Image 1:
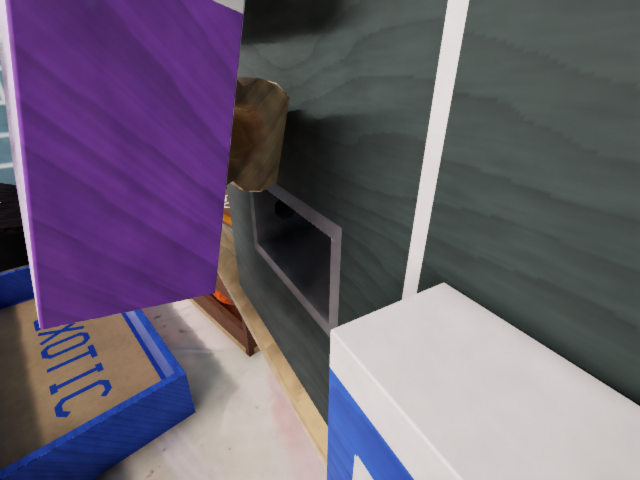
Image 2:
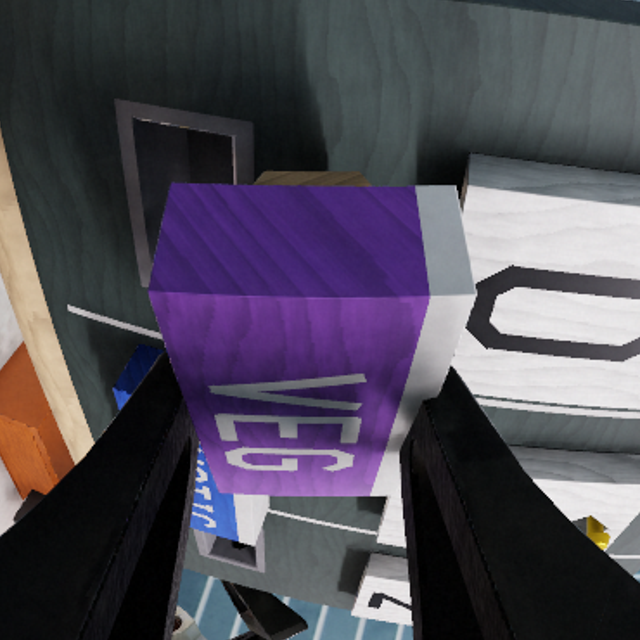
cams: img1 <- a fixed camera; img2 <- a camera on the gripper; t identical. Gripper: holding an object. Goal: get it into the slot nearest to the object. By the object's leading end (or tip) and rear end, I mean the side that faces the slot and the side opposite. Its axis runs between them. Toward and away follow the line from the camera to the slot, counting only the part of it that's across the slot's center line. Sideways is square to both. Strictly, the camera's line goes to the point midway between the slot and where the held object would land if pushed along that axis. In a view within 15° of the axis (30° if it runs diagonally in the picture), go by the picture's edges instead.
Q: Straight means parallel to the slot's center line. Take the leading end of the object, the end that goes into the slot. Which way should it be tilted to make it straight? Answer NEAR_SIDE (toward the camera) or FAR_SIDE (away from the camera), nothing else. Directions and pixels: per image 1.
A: NEAR_SIDE
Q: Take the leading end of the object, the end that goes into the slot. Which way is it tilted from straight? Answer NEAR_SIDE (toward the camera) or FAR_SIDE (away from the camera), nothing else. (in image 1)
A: FAR_SIDE
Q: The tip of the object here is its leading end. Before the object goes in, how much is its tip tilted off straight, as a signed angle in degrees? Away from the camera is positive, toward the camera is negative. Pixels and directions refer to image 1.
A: +15°
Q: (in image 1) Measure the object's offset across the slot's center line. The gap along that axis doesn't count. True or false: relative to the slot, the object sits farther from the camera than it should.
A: False
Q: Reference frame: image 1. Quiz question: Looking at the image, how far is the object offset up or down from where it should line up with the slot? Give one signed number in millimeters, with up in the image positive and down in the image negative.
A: +27.8 mm
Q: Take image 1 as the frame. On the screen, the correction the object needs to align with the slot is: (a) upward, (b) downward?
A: (b) downward
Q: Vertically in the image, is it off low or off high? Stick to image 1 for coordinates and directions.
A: High
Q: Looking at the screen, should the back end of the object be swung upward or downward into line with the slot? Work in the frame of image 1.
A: downward
